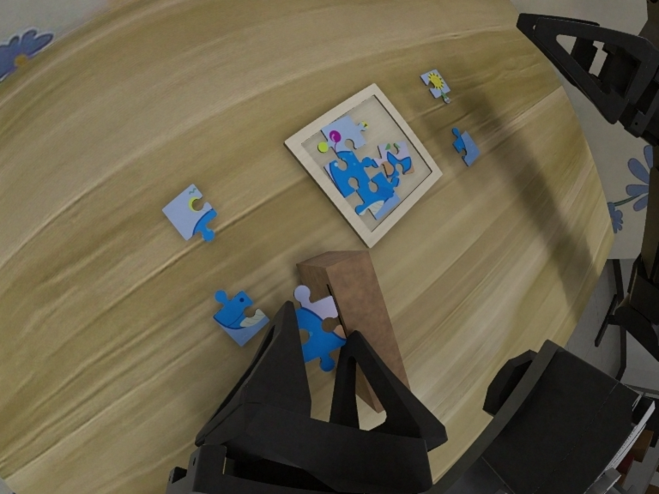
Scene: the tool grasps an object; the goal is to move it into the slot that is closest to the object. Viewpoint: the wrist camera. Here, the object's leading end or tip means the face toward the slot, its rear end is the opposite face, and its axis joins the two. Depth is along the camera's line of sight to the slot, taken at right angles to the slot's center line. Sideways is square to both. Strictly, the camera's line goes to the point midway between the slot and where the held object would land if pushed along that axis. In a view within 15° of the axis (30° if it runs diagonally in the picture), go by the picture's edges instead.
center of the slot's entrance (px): (342, 326)
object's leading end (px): (339, 319)
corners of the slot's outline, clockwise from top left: (326, 283), (328, 284), (357, 364), (354, 362)
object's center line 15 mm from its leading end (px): (315, 330)
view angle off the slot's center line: 74°
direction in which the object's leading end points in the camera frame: [0.88, -0.32, 0.35]
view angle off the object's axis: 73°
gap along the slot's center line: 2.9 mm
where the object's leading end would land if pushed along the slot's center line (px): (343, 317)
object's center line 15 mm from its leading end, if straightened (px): (315, 330)
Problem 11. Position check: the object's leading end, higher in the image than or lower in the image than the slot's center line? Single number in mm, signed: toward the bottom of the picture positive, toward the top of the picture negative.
-4.1
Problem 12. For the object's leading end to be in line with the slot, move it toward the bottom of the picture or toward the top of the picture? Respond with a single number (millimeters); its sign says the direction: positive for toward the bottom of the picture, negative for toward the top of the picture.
4.1
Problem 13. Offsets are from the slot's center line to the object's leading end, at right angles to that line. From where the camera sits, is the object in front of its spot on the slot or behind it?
in front
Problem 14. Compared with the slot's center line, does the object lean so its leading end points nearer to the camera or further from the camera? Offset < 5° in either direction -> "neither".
neither
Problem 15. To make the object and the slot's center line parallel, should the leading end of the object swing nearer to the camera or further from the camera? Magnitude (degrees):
nearer, 1°
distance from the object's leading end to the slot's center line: 11.0 mm
